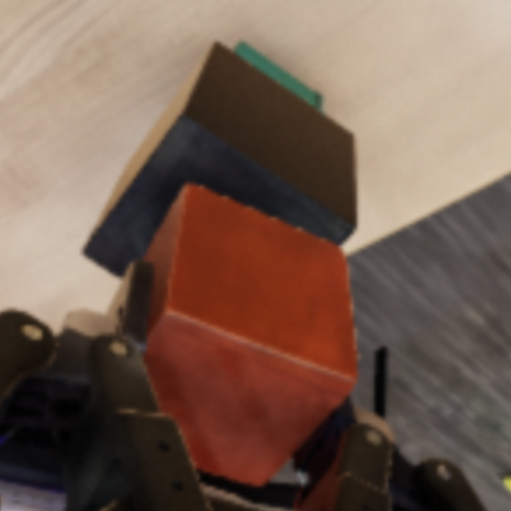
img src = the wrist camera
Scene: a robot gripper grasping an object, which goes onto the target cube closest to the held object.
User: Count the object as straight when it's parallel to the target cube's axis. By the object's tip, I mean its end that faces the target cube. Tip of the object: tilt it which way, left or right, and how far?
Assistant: 6° to the right
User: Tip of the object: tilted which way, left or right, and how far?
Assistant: 6° to the left
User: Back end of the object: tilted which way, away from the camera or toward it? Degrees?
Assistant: Away from the camera, 3°
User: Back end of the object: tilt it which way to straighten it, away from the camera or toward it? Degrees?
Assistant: Toward the camera, 3°
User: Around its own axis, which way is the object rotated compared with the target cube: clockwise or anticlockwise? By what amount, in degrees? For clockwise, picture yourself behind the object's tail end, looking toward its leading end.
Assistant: Anticlockwise, 8°
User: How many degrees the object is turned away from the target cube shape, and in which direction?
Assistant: 8° counterclockwise
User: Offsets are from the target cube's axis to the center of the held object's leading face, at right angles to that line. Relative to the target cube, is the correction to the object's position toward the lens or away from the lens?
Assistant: Away from the lens
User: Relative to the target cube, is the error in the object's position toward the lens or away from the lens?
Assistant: Toward the lens
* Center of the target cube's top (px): (213, 243)
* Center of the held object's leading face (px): (229, 276)
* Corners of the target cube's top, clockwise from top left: (181, 111), (359, 228), (240, 353), (78, 254)
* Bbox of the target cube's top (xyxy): [78, 111, 359, 353]
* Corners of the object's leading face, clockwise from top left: (186, 178), (347, 247), (265, 356), (118, 300)
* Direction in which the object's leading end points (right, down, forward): [0.03, -0.43, 0.90]
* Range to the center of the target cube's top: 25.4 cm
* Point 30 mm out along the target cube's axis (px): (197, 300)
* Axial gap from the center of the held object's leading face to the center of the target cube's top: 25.5 mm
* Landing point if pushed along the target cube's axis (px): (239, 229)
